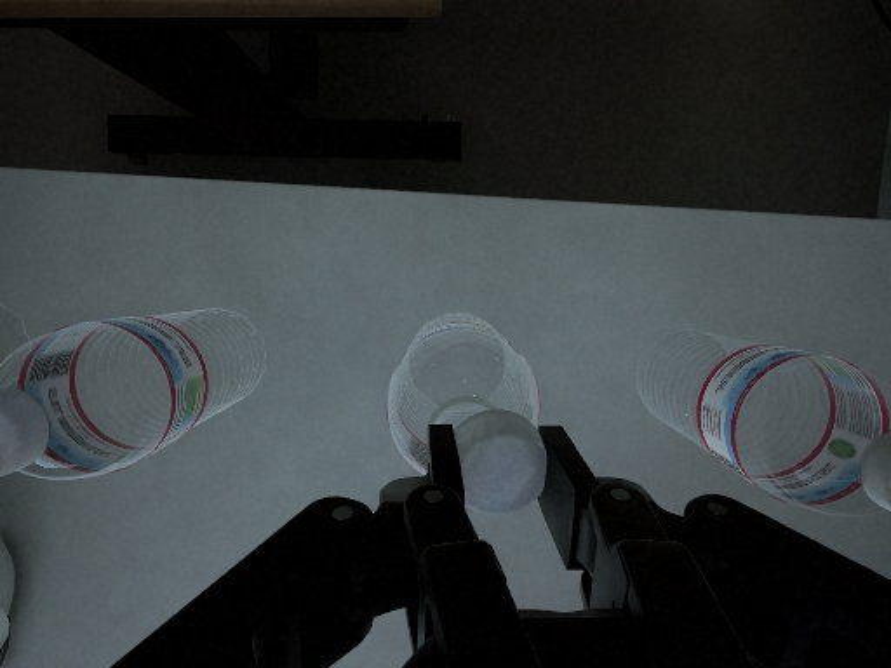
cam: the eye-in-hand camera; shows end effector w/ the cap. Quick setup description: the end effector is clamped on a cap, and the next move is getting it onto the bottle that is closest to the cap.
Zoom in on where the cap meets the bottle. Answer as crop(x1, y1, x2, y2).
crop(410, 330, 590, 510)
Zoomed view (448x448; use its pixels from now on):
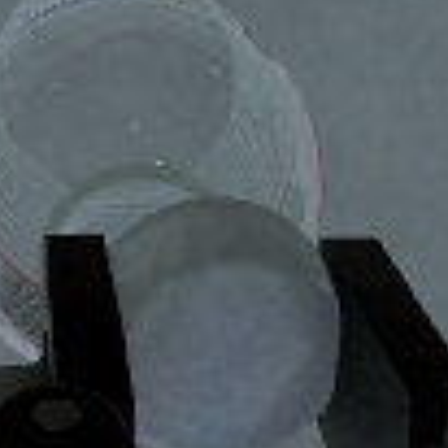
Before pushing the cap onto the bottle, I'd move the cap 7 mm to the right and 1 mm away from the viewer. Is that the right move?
No. That move goes the wrong way. Swing the cap's tail end 12° toward the viewer, pivoting on its leading end. Shift the cap 7 mm to the left and 1 mm away from the viewer. Then guide it straight on.
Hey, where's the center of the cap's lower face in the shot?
[208, 306]
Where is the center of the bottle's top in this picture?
[143, 289]
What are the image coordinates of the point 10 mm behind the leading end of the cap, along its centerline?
[221, 352]
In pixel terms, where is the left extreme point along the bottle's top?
[56, 306]
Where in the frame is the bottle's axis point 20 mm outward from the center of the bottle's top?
[150, 341]
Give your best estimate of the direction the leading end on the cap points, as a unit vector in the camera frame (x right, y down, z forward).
[-0.05, -0.30, 0.95]
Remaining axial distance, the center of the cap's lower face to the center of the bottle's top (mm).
15 mm
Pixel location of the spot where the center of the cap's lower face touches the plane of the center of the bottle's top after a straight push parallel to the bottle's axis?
[199, 270]
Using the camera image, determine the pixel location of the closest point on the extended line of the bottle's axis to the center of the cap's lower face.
[148, 326]
